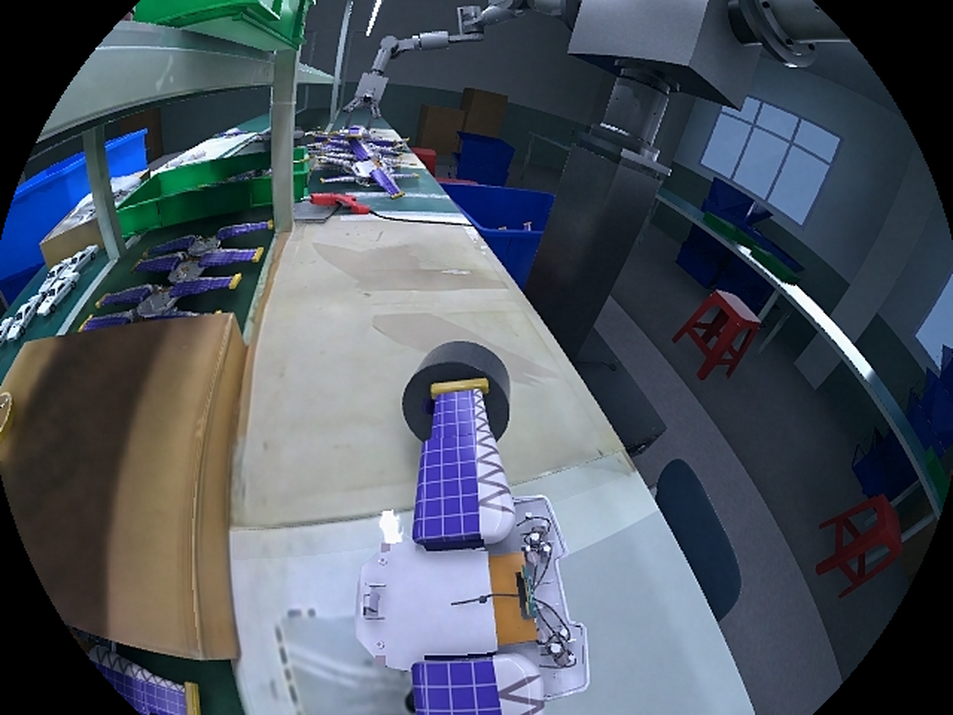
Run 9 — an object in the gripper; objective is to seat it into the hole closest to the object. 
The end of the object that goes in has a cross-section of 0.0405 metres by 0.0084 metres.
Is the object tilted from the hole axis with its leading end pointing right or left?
left
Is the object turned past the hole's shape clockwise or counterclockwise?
counterclockwise
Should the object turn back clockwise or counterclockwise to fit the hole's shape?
clockwise
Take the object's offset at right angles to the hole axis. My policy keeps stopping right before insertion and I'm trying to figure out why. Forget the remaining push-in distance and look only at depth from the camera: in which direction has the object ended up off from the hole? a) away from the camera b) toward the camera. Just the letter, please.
b
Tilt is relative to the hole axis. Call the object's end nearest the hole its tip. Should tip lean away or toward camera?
away
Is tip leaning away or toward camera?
toward
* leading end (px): (459, 384)
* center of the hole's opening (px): (454, 412)
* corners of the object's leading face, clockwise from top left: (430, 382), (486, 376), (487, 385), (432, 391)
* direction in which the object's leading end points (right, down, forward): [-0.08, -0.58, 0.81]
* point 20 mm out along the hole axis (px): (450, 426)
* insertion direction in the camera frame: [0.10, -0.36, 0.93]
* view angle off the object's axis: 40.4°
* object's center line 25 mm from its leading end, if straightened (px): (453, 400)
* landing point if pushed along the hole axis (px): (460, 379)
